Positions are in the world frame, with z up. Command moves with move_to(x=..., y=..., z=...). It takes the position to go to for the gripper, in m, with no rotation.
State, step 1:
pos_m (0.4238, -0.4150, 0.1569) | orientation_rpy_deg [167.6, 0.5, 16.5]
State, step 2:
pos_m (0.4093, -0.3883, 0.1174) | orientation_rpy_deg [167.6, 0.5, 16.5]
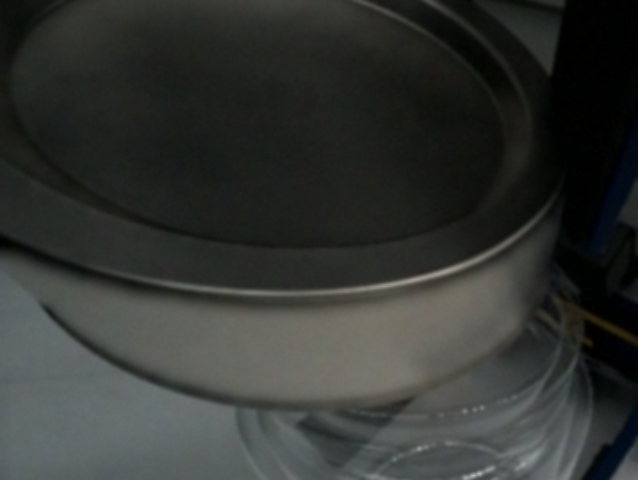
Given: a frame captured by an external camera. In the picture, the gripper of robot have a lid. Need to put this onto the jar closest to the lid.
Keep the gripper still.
move_to(x=0.4093, y=-0.3883, z=0.1174)
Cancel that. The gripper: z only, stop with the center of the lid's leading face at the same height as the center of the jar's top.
move_to(x=0.4093, y=-0.3883, z=0.1072)
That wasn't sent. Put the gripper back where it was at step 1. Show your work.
Now at (0.4093, -0.3883, 0.1174)
Move by (0.0145, -0.0267, 0.0395)
x: 0.4093 + 0.0145 = 0.4238
y: -0.3883 - 0.0267 = -0.4150
z: 0.1174 + 0.0395 = 0.1569
Answer: move_to(x=0.4238, y=-0.4150, z=0.1569)
